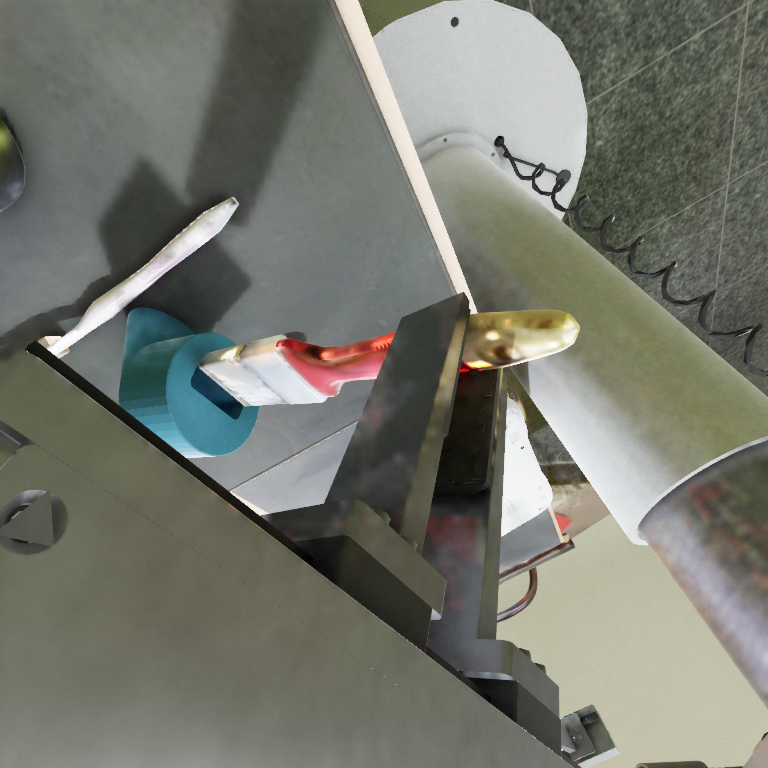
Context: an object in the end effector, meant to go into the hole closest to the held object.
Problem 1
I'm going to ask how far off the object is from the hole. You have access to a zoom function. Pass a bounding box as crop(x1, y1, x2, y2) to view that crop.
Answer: crop(100, 250, 450, 600)
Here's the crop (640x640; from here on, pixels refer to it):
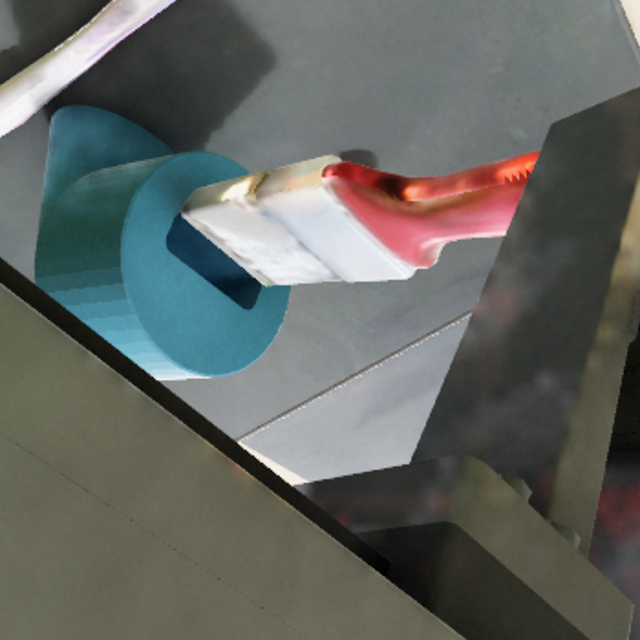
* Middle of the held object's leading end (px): [230, 239]
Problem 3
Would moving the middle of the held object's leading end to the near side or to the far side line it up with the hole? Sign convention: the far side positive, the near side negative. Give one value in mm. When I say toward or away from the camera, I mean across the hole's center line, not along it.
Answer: 0
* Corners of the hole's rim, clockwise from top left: [179, 206], [265, 277], [251, 314], [161, 246]
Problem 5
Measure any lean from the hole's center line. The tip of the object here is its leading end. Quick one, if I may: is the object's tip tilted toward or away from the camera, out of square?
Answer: Away
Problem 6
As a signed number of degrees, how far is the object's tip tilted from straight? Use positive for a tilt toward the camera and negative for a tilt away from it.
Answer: -19°
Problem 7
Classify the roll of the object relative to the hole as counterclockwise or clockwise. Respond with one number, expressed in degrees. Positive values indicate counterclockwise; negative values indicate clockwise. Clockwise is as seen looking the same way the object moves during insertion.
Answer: -8
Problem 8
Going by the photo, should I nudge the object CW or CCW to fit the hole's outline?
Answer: Nudge it 8° CCW.
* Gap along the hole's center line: 7 mm
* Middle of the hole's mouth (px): [217, 262]
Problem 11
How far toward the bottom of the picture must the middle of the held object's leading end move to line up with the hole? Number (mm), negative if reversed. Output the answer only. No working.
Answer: 7
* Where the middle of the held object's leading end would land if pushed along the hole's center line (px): [212, 241]
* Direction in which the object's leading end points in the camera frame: [-0.71, 0.07, 0.70]
